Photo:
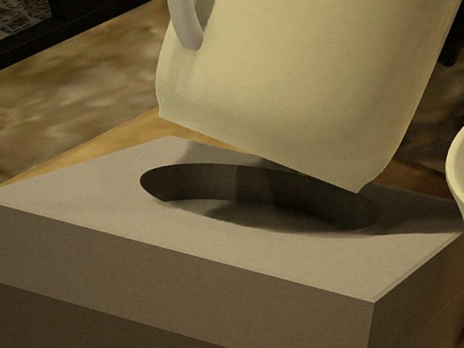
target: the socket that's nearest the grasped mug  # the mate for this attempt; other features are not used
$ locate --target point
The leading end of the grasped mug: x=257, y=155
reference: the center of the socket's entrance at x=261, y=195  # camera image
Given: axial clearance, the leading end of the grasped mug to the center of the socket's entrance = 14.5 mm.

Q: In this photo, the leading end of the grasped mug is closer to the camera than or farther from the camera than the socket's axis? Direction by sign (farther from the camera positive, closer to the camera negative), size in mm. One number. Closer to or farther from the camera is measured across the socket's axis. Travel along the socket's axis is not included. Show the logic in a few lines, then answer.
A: Leading end at x=257, y=155, socket at x=261, y=195
Gap along the axis ≈ 14.5 mm
Pushed straight in, it lands at x=251, y=201
Its miss has a component of 7.6 px closer to the camera
Scale that way ≈ 0.79 px/mm
Offset = 7.6 / 0.79 = 9.6 mm
Answer: -9.6
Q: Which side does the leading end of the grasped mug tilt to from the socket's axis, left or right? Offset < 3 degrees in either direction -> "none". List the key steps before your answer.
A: Leading end at x=257, y=155
30 mm back along its center line: x=294, y=61
If it were straight, that would be at x=272, y=57
The difference has a component of 22.5 px right
At about 3.36 px/mm, that's 22.5 / 3.36 = 6.7 mm
Its tail end leans asin(6.7 / 30) = 13° that way, so its leading end points left
Answer: left
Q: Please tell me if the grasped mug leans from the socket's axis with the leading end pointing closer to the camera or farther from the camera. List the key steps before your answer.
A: If it were straight, the grasped mug would be seen about 78° from end-on
It's seen about 90° from end-on
Its tail end leans 90 - 78 = 12° farther from the camera, so its leading end points closer to the camera
Answer: closer
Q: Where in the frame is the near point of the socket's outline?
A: x=257, y=226
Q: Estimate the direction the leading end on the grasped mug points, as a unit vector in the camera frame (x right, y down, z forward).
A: [-0.36, 0.93, 0.02]
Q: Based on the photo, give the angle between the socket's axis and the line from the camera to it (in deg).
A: 76 degrees
